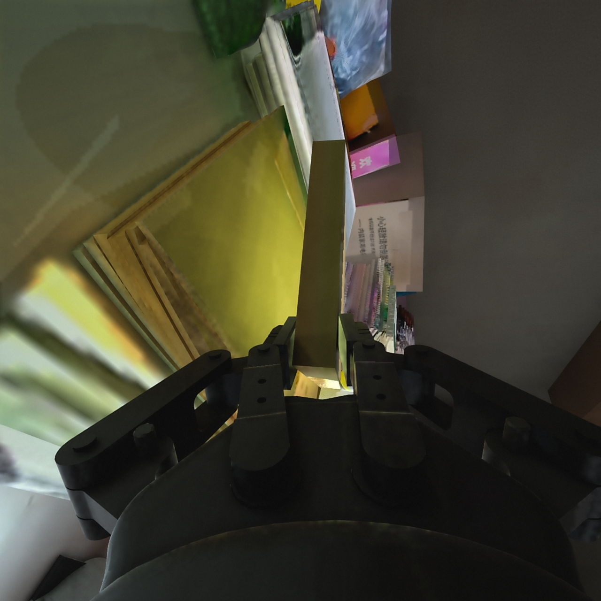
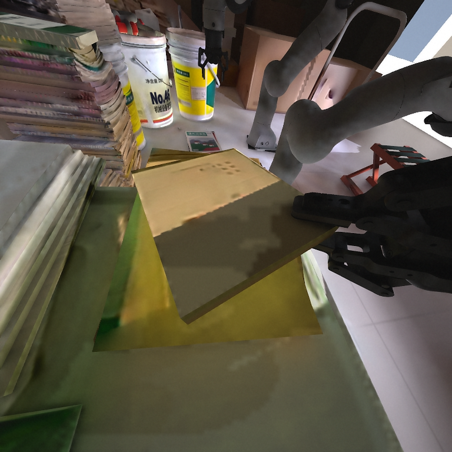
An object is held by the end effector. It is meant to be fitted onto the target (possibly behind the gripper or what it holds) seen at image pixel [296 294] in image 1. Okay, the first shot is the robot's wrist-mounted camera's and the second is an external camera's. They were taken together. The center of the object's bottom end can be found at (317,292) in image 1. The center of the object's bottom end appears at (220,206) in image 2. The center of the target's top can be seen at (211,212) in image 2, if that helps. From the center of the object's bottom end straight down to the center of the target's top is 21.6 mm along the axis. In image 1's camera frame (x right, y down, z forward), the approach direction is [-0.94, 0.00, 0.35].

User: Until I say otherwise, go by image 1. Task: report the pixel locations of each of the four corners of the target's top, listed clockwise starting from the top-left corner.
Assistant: (142,223), (284,95), (338,313), (307,455)
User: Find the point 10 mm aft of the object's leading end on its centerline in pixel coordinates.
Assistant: (330,293)
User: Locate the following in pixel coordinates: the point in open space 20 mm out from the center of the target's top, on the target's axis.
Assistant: (319,294)
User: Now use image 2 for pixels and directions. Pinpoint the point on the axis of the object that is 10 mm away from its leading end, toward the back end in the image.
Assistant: (219,199)
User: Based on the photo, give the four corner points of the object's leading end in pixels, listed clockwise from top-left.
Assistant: (138,185), (233,161), (332,235), (183,328)
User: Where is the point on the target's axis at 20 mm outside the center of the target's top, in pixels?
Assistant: (212,201)
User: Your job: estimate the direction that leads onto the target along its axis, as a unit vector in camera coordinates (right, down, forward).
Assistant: [-0.14, 0.54, 0.83]
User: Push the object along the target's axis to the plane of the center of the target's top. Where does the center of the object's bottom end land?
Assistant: (218,219)
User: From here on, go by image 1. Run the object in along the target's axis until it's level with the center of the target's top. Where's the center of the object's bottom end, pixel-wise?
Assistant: (291,292)
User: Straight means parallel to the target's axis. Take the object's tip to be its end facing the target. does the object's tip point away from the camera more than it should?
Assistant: no
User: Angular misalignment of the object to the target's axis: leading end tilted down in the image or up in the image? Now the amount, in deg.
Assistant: 2 degrees up
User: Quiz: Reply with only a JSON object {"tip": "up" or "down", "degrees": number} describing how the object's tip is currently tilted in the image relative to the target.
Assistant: {"tip": "up", "degrees": 2}
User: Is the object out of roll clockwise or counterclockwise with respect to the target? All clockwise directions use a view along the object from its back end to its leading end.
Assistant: Counterclockwise
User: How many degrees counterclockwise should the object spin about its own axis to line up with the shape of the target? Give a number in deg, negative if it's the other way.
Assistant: -25
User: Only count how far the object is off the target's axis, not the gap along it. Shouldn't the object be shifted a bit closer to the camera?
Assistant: No
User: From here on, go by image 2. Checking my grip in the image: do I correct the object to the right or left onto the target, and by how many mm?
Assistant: Left, 8 mm
